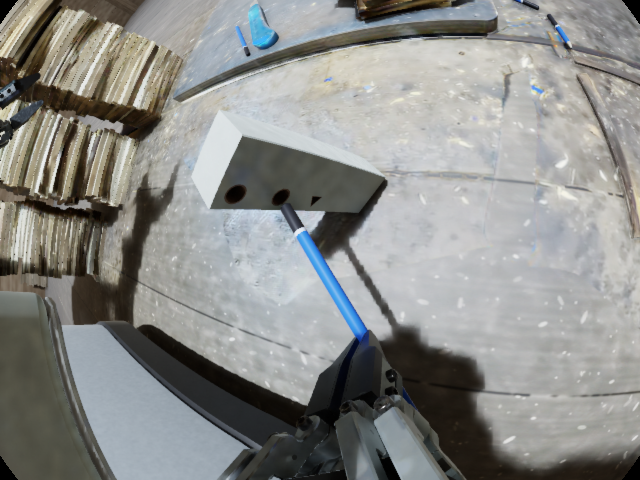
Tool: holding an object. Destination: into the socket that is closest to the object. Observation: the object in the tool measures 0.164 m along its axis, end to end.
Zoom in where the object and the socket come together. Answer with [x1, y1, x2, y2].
[230, 160, 330, 260]
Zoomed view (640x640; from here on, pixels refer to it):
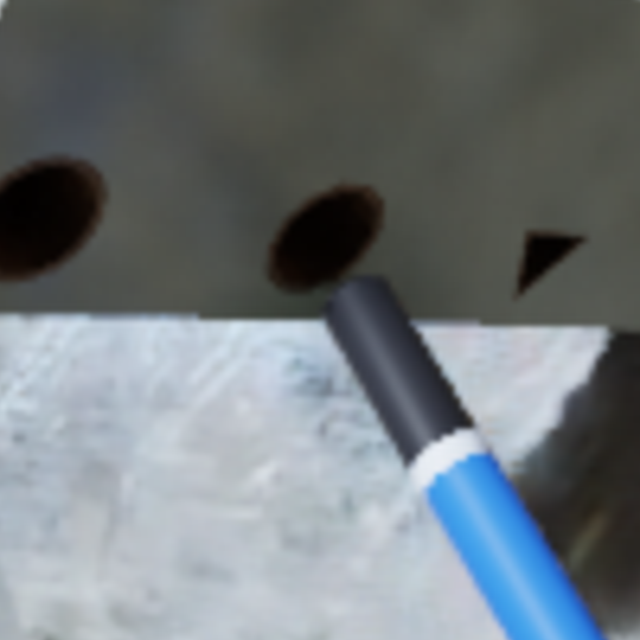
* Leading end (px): (348, 290)
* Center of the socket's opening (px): (325, 239)
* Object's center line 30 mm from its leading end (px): (500, 544)
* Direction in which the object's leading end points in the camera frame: [-0.50, -0.80, 0.33]
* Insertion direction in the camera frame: [-0.60, -0.70, 0.40]
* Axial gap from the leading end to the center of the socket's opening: 2 mm
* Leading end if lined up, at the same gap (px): (336, 252)
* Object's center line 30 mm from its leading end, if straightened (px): (532, 508)
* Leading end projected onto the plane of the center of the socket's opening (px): (337, 277)
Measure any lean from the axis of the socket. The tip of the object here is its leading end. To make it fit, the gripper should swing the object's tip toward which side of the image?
Left
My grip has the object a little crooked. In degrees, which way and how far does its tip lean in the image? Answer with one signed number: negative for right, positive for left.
-8°
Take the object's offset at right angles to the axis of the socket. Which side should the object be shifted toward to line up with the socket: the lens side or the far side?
the lens side
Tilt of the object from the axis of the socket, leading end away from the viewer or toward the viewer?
Toward
